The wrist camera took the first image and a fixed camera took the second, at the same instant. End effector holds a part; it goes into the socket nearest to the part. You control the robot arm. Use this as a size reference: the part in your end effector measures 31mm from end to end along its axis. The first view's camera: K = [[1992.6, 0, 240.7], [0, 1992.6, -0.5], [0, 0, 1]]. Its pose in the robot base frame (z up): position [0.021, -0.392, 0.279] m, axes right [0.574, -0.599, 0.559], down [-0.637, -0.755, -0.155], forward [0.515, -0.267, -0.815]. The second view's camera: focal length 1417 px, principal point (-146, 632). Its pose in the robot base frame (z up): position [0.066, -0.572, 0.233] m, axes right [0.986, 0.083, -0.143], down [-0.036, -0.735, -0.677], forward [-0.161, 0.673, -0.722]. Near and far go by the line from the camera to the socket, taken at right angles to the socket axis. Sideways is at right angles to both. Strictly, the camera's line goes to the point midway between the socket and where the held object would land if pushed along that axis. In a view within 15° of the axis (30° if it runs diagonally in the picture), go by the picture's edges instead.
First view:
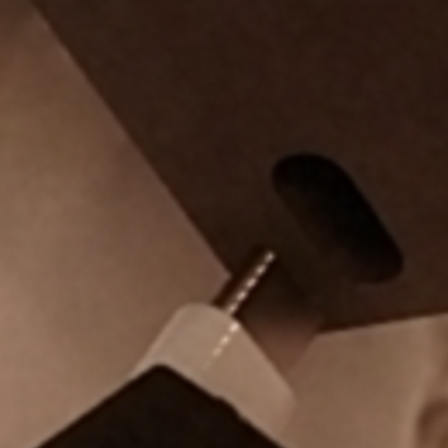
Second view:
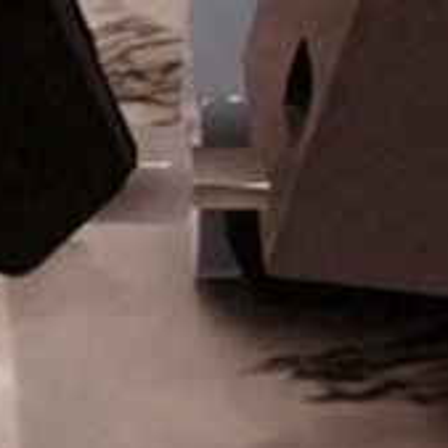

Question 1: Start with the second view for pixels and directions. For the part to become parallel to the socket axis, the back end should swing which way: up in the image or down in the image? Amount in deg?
up, 5°
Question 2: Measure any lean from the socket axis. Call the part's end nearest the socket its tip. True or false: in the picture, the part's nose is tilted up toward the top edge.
True
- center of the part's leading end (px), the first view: (288, 285)
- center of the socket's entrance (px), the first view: (337, 219)
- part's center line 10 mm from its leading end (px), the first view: (217, 387)
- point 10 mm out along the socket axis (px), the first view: (272, 316)
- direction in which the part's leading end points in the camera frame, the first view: [0.50, -0.62, 0.61]
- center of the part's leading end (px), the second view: (264, 177)
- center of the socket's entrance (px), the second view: (298, 93)
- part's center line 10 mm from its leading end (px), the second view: (156, 175)
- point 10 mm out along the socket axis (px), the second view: (189, 81)
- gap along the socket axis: 1.4 mm
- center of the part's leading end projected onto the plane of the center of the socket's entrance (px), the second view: (280, 179)
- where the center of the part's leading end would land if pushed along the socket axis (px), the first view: (296, 272)
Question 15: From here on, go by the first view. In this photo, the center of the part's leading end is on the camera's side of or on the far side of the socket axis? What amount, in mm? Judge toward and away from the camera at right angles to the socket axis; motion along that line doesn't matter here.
far side, 7.6 mm
